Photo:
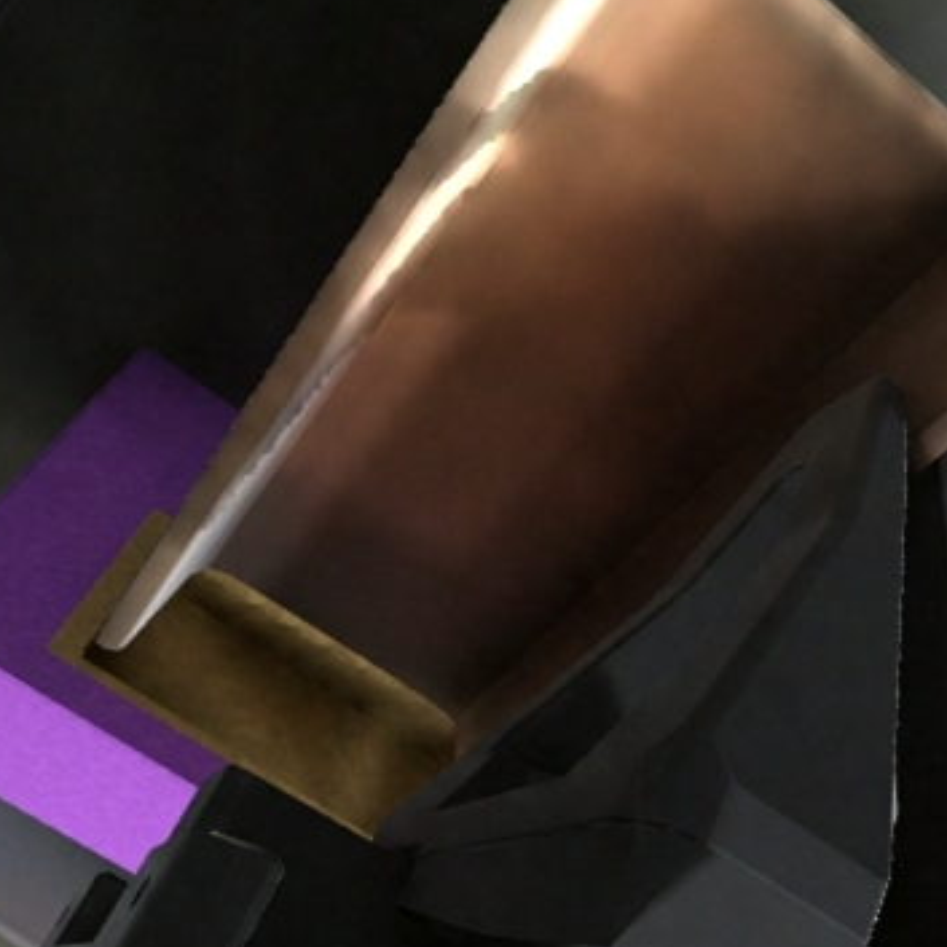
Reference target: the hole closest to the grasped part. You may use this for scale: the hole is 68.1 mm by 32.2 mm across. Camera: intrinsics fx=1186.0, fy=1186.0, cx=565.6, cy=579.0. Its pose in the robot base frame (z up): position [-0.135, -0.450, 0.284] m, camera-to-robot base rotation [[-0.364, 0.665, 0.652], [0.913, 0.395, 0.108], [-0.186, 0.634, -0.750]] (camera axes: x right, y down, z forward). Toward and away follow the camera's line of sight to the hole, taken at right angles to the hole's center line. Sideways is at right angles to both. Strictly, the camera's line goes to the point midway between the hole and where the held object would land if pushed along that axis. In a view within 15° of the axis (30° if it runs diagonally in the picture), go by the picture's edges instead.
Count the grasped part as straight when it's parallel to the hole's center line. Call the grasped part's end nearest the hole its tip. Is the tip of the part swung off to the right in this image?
Yes.

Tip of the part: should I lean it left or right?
Left.

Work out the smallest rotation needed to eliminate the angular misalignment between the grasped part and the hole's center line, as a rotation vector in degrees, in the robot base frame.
[1, 2, -2]

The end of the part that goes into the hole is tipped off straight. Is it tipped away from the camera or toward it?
toward

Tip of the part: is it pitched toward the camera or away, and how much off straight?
Toward, 2°

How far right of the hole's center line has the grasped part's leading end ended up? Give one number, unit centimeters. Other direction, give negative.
-0.02

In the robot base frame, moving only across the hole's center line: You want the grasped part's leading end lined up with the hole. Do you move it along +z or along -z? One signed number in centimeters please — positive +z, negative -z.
-0.01

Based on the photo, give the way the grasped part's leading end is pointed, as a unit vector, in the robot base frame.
[0.97, -0.24, 0.03]

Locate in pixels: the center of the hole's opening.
[302, 701]

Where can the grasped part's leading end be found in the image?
[316, 685]

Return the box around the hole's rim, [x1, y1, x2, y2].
[78, 530, 483, 877]

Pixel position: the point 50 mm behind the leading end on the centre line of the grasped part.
[475, 505]

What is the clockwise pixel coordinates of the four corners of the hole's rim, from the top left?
[171, 530], [483, 738], [436, 877], [78, 655]

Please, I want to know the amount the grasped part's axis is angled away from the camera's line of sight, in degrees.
43 deg

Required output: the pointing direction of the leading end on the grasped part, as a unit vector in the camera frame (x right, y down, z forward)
[-0.58, 0.57, 0.58]

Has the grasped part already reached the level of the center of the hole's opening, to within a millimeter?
No

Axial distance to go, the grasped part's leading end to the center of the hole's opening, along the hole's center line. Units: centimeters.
0.56 cm

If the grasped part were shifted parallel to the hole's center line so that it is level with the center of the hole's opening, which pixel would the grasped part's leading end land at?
[301, 701]

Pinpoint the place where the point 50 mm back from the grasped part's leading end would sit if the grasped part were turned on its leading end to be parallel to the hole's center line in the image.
[481, 518]

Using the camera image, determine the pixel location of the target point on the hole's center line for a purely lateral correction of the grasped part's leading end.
[317, 685]
